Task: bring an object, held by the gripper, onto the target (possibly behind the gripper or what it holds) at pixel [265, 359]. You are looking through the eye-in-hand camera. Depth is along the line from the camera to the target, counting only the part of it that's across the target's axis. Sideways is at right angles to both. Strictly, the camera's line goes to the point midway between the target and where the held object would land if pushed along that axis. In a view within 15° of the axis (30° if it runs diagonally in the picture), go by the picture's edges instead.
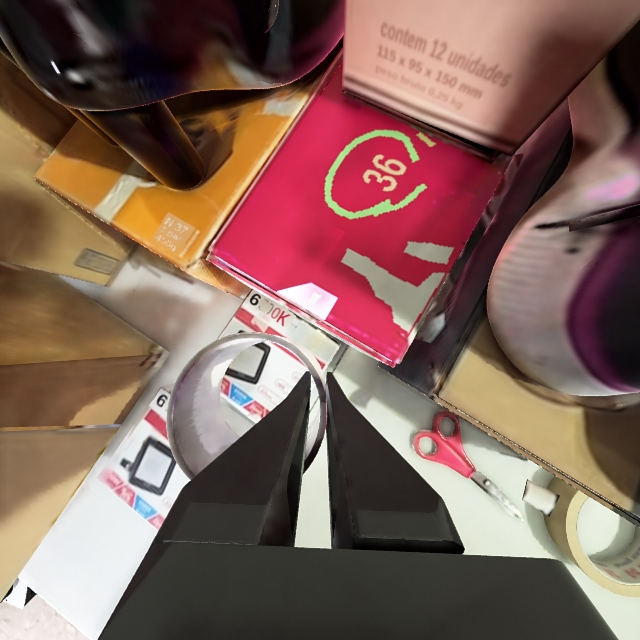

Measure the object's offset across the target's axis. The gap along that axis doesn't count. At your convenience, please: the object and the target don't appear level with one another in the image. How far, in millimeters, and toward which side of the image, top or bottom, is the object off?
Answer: Toward the bottom, 24.5 mm

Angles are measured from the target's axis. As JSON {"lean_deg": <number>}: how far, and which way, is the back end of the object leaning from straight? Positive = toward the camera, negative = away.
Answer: {"lean_deg": 2}

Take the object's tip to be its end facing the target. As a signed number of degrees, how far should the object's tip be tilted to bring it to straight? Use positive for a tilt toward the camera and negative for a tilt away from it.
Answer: +2°

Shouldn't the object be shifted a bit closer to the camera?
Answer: No

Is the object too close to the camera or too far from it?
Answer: Too close

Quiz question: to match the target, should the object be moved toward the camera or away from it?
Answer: Away from it
